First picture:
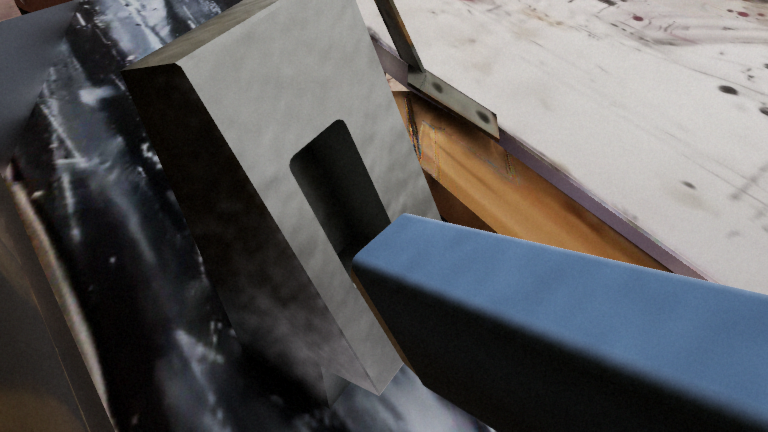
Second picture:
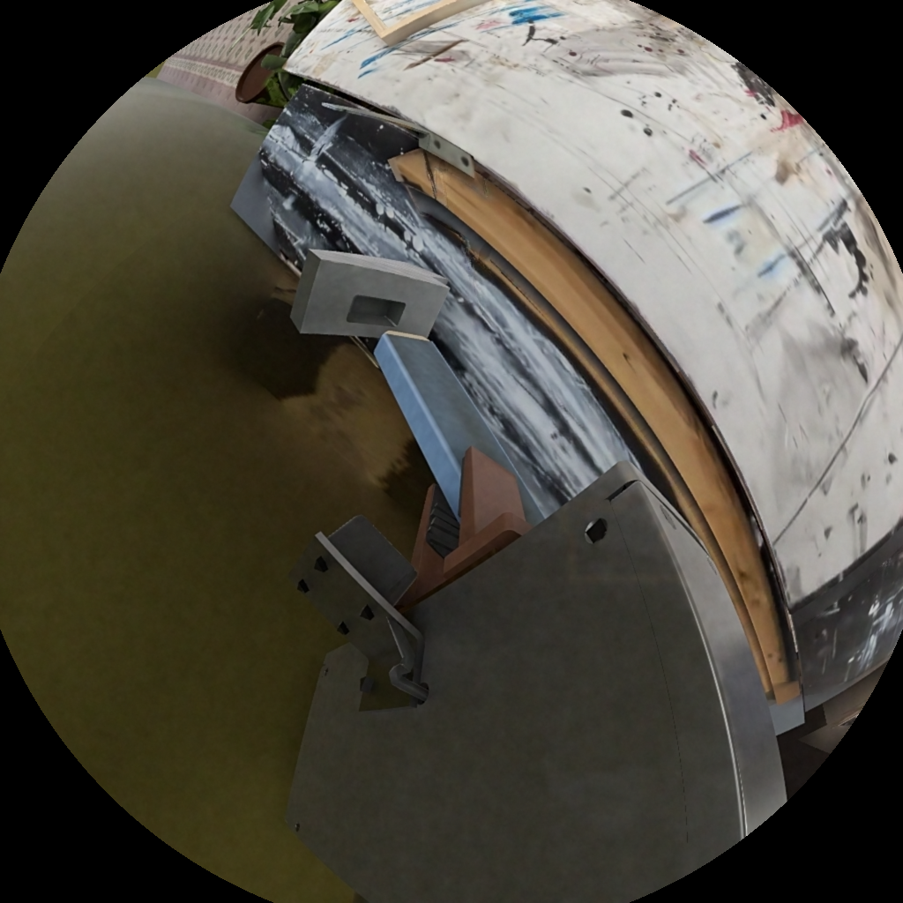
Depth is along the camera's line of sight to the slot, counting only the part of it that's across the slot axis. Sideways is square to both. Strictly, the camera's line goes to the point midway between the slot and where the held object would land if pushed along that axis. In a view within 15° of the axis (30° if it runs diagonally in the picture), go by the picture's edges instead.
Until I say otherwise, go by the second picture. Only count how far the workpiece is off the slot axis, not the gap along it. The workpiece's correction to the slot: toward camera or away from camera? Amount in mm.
Toward camera, 16.6 mm.

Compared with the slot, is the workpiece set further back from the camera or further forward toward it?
Further back

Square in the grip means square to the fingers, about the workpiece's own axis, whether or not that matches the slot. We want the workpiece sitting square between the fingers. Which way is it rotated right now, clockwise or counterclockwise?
Right now it's rotated counterclockwise, by 9.4°.

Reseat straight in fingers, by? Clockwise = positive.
+9.4°

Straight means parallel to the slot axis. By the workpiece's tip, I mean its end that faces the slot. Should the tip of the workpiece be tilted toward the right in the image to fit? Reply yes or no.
no

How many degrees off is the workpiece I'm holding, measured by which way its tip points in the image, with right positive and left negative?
10.7°

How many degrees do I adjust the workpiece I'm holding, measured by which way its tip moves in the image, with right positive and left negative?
-10.7°
